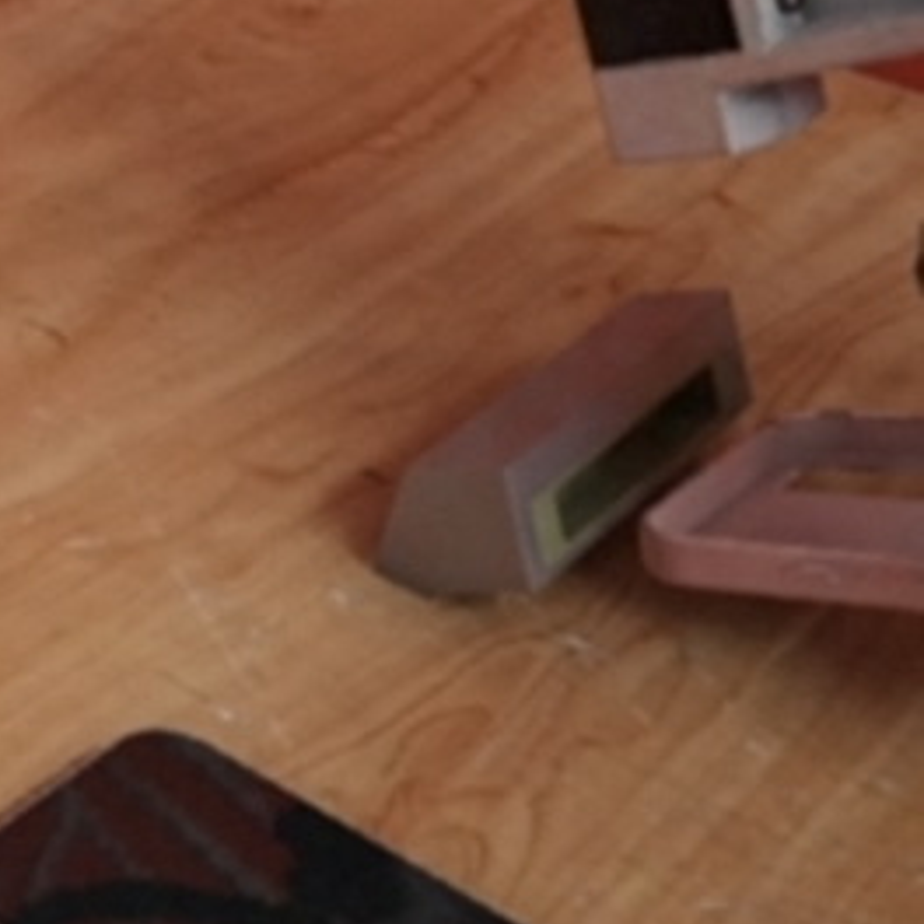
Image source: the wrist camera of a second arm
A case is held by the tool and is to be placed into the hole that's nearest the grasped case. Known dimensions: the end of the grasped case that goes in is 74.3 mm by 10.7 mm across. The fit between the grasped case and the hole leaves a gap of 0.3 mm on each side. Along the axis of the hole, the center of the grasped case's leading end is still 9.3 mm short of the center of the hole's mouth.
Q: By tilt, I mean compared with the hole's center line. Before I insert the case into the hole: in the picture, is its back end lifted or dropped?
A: Dropped

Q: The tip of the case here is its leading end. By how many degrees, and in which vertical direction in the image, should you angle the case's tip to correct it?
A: 5.5° down

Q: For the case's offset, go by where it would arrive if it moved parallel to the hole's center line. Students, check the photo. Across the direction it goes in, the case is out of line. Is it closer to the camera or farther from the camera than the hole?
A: Farther
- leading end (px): [702, 490]
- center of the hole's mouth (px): [640, 450]
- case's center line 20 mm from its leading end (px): [809, 499]
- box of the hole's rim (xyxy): [552, 361, 721, 546]
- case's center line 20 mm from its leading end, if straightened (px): [808, 489]
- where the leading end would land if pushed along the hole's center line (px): [654, 491]
